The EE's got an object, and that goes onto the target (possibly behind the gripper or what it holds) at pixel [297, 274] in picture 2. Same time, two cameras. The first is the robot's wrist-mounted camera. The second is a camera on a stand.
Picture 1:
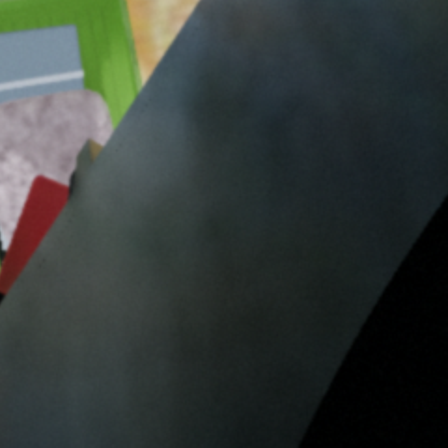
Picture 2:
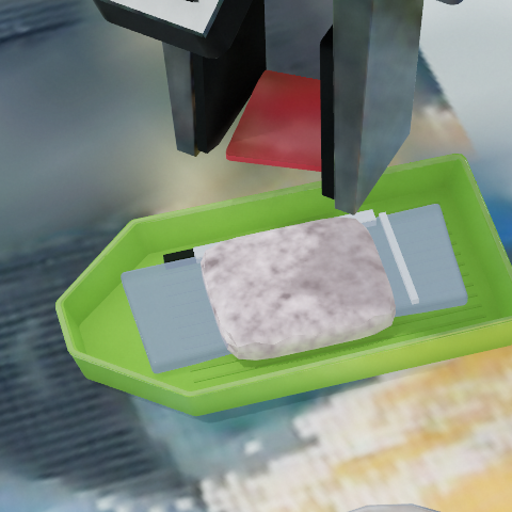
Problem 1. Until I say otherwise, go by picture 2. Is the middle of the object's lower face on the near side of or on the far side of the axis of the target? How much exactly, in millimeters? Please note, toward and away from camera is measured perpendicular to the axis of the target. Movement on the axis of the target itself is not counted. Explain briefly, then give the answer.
Picture 2: leading end at [300, 128], target at [297, 274]
Picture 1: leading end at [78, 257], target at [52, 174]
Let g be the gap along the axis, d the offset away from picture 2's camera, and s the offset to the right in picture 2
s ≈ 2.2 mm
In picture 2 it looks 27.5 mm out along the axis: 0.67 g + 0.74 d = 27.5
In picture 1 it looks 7.8 mm across the axis (right is positive): -0.98 d - 0.19 s = 7.8
Solving: g = 50.3 mm, d = -8.4 mm
So: Near side, 8.4 mm
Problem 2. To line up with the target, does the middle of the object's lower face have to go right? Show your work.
Leading end at [300, 128], target at [297, 274]
Gap along the axis ≈ 50.0 mm
Pushed straight on, it lands at [309, 304]
Its miss has a component of 10.7 px right
Scale that way ≈ 4.98 px/mm
Offset = 10.7 / 4.98 = 2.1 mm
So: No
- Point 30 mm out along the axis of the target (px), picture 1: [40, 222]
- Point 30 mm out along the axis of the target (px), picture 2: [291, 170]
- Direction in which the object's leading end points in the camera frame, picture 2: [-0.01, 0.67, 0.74]
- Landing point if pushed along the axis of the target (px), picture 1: [89, 167]
